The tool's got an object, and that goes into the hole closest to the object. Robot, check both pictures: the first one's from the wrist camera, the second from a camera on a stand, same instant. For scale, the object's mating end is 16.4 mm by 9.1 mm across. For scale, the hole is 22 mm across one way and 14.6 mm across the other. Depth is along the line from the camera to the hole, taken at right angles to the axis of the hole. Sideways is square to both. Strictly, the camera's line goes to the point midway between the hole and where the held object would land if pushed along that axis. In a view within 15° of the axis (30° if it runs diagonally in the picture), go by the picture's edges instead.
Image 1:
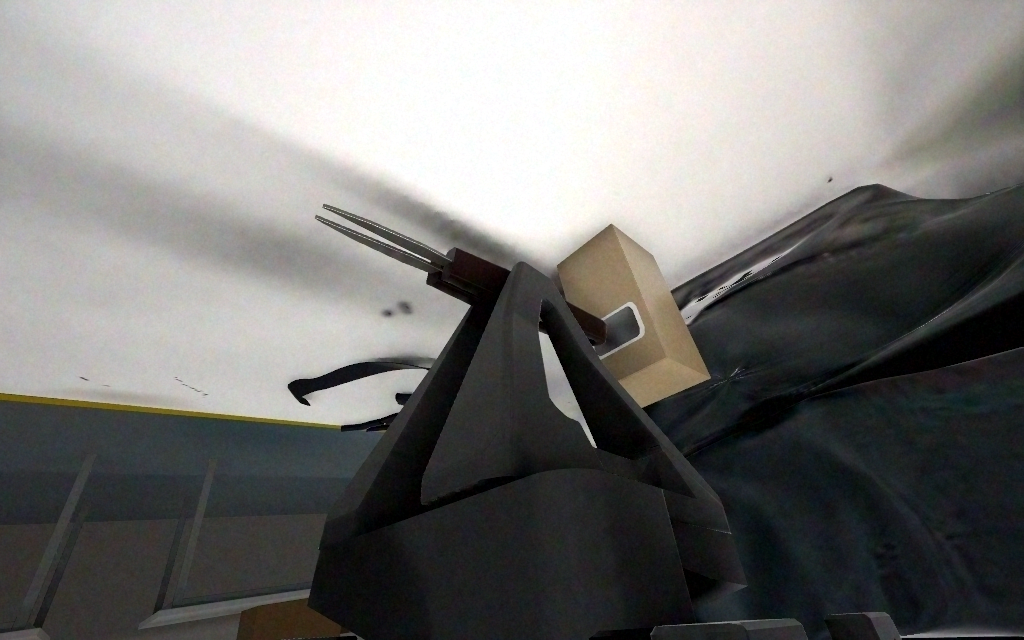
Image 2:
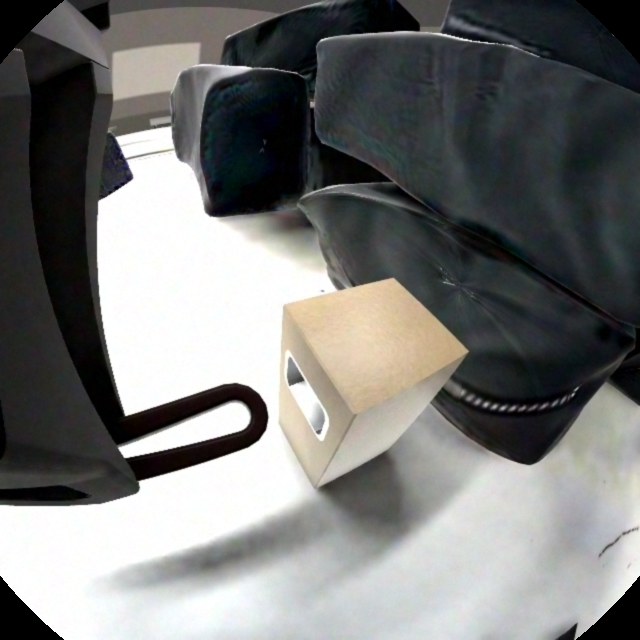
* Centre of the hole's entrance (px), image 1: (613, 331)
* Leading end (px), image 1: (597, 337)
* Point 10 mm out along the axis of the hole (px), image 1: (599, 324)
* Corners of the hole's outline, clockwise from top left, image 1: (588, 329), (630, 304), (642, 333), (597, 358)
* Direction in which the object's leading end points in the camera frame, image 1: [0.73, 0.30, 0.62]
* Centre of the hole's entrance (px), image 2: (303, 396)
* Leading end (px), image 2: (265, 405)
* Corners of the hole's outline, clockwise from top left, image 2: (288, 352), (326, 415), (319, 437), (286, 381)
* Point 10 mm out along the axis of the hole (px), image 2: (271, 408)
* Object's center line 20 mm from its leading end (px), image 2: (190, 431)
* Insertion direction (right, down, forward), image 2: [0.87, -0.25, 0.43]
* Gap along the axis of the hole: 12.4 mm
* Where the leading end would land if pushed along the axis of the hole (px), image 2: (308, 389)
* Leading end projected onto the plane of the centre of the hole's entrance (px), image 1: (615, 345)
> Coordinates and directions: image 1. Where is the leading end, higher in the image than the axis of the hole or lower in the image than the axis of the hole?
Lower
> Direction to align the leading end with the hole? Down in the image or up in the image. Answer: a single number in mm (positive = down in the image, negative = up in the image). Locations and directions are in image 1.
-4.9
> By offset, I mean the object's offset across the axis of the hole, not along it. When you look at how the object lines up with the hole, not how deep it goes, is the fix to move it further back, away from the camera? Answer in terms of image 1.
Yes
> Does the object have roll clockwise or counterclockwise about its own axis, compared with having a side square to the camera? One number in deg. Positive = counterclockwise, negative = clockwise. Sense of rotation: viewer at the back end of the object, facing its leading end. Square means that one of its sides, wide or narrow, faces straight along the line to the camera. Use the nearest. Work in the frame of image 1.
+25
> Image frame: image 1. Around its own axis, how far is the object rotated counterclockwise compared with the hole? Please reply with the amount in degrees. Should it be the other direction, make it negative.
-24
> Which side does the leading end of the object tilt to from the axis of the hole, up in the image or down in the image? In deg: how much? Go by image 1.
1° down
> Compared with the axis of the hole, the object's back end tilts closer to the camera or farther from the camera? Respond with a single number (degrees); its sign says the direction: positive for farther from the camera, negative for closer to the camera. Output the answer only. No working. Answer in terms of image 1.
+1
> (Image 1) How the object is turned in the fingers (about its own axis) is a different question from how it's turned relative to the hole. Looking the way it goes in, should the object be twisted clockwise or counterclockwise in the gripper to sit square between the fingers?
It should be twisted counterclockwise in the gripper.
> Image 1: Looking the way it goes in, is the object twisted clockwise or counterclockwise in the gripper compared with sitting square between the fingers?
It's twisted clockwise in the gripper.
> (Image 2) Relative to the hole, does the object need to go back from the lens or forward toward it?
Back from the lens, 5.9 mm.
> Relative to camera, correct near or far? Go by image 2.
Far
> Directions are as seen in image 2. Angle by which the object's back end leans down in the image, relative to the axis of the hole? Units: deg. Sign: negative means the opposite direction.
+1
